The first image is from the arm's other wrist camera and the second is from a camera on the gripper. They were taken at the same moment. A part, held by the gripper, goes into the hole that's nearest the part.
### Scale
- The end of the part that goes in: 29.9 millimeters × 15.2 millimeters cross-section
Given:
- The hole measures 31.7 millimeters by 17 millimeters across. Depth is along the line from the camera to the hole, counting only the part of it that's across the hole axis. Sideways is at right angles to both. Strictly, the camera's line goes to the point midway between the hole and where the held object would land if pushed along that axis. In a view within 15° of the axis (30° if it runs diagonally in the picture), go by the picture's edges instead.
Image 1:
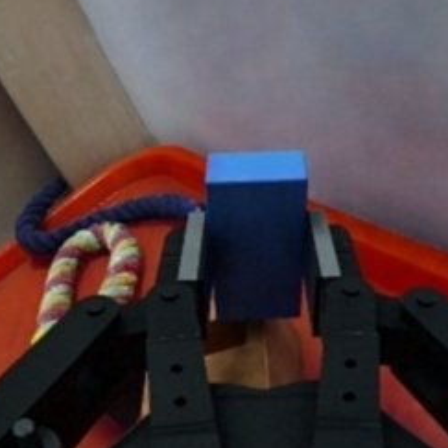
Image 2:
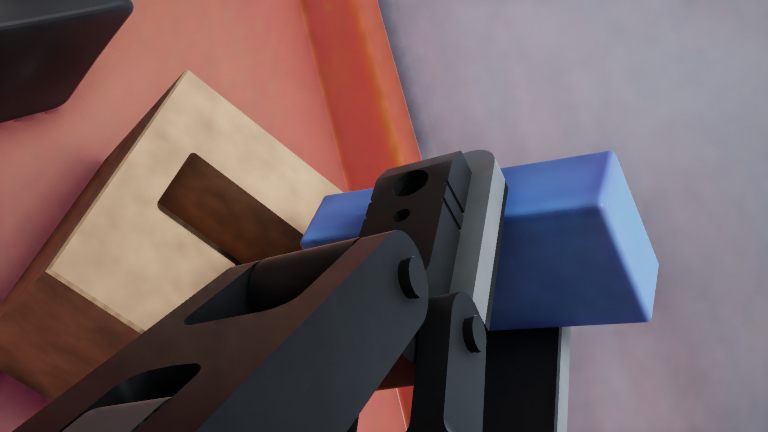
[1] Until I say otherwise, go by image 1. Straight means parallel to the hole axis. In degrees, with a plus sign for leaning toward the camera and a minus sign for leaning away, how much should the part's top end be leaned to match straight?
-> -11.9°
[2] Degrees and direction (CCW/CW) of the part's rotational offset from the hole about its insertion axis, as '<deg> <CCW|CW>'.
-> 1.6 CW
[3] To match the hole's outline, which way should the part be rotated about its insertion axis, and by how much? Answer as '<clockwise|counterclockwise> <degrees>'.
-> counterclockwise 1.6
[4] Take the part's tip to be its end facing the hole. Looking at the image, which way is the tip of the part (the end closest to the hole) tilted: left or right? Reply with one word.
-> left
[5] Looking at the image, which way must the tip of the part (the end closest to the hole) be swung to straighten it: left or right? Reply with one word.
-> right
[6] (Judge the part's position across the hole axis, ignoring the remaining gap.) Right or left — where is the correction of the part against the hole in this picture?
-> Left
